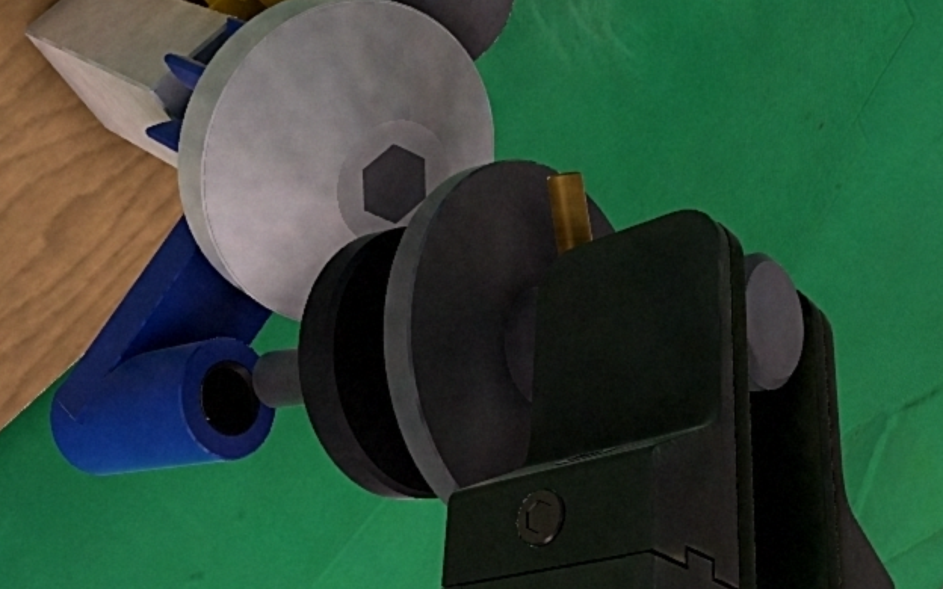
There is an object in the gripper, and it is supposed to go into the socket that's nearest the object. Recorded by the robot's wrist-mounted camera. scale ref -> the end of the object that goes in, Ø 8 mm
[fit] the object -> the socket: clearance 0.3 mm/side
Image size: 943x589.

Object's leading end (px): (271, 379)
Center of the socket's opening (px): (230, 397)
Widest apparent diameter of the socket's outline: 64 px
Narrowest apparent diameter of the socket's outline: 50 px
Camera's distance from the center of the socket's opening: 18.2 cm
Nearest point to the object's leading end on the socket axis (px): (244, 395)
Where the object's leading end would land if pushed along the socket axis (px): (256, 381)
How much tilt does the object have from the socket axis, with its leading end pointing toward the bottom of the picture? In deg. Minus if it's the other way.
-0.6
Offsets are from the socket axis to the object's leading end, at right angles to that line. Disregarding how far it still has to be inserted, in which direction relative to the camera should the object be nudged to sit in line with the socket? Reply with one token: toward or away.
toward
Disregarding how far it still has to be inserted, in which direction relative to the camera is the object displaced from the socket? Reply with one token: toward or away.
away
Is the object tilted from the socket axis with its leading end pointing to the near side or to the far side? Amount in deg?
Far side, 2.0°
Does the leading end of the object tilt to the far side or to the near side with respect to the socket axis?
Far side
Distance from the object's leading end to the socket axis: 5 mm
